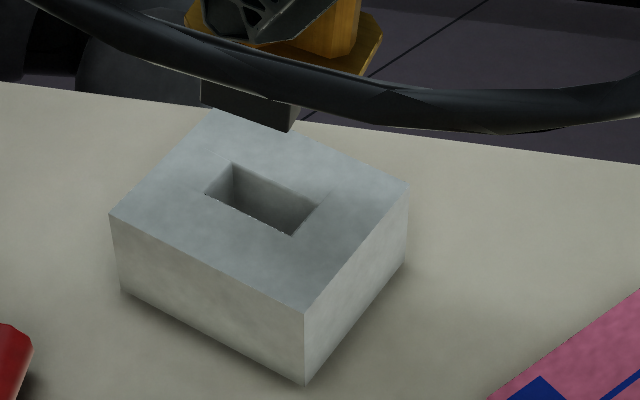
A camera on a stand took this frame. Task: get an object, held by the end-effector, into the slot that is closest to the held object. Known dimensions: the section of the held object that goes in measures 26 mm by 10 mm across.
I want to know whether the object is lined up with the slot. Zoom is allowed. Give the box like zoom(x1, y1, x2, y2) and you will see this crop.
zoom(120, 60, 400, 340)
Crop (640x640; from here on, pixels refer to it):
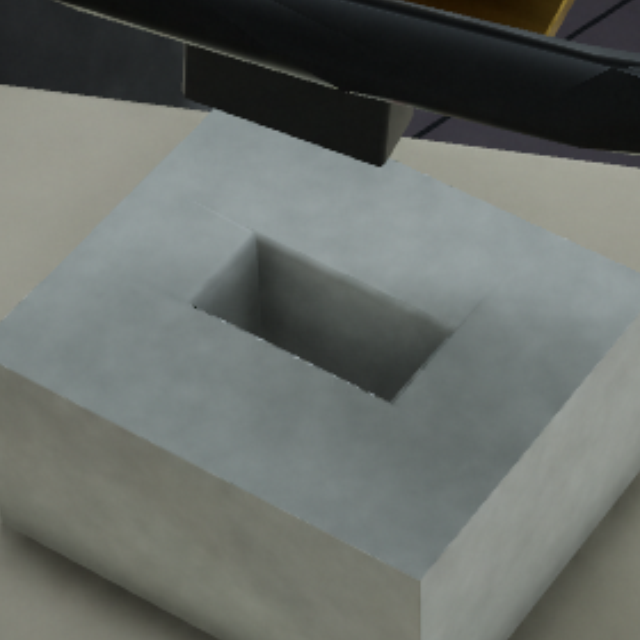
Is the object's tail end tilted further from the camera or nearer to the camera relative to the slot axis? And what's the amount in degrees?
nearer, 3 degrees
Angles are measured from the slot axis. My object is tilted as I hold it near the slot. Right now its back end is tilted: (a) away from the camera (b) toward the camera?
b
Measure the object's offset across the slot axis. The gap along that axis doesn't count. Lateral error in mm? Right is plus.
-1.8 mm
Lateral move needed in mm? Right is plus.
1.8 mm
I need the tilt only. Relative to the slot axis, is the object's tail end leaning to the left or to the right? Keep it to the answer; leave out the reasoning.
right
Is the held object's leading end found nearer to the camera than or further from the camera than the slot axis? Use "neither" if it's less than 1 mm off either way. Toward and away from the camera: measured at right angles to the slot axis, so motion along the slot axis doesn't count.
further
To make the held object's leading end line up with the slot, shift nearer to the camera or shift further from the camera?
nearer
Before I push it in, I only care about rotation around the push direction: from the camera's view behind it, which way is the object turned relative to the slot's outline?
Counterclockwise
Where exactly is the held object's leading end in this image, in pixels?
[297, 110]
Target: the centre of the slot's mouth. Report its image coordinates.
[321, 315]
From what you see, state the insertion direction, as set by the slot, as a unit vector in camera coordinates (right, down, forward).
[0.00, 0.67, 0.74]
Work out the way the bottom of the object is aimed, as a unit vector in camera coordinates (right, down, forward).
[-0.08, 0.64, 0.77]
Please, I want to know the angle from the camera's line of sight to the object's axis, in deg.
44 degrees
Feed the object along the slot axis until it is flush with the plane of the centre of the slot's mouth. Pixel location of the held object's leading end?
[305, 289]
